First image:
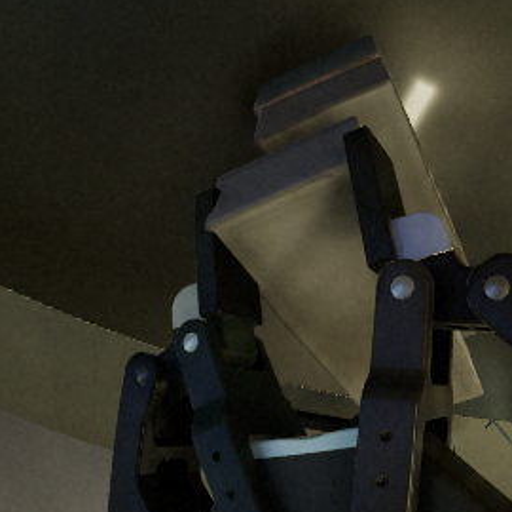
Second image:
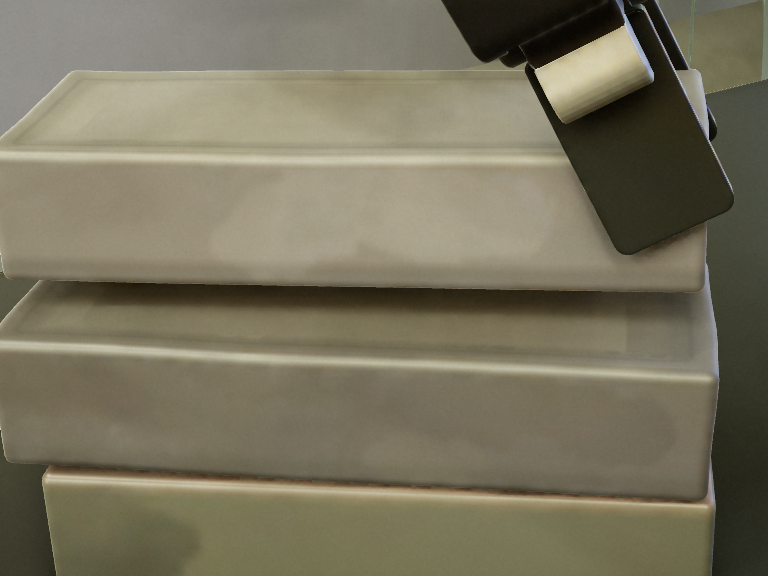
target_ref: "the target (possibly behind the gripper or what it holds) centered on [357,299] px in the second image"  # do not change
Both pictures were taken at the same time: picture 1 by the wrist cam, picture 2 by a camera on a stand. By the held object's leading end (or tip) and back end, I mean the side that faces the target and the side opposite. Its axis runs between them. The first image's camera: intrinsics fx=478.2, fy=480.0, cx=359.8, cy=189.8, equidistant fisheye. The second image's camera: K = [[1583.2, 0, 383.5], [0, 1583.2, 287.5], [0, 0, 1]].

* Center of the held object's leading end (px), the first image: (366,281)
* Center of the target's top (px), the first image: (394,255)
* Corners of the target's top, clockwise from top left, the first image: (250,140), (394,78), (490,329), (393,363)
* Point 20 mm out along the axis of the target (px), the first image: (402,292)
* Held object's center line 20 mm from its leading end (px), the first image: (372,321)
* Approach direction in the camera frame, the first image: [-0.08, -0.55, 0.83]
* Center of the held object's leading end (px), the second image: (362,235)
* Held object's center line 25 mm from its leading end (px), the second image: (355,113)
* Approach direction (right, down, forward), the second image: [0.04, 0.90, 0.43]
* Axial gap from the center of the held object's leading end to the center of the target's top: 7.5 mm
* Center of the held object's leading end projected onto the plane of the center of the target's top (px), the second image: (364,270)
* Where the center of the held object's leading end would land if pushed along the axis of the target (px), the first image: (364,267)
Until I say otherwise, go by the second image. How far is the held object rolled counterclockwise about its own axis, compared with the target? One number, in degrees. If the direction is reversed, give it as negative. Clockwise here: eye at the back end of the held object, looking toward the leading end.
+0.8
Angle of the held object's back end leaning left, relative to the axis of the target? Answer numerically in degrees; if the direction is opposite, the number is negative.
+0.7
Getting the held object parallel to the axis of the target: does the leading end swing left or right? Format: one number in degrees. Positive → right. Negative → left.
-0.7
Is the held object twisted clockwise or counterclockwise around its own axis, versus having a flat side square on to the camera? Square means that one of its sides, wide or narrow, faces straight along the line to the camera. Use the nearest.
Clockwise
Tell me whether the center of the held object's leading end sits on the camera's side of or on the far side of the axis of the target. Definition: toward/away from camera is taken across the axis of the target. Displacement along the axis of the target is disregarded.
Far side
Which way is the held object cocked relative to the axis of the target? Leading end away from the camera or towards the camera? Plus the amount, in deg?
Away, 0.7°
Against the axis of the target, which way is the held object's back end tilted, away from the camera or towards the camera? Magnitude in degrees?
Towards, 0.7°
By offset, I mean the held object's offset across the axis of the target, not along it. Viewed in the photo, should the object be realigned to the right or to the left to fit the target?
Left
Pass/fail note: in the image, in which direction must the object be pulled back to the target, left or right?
Left
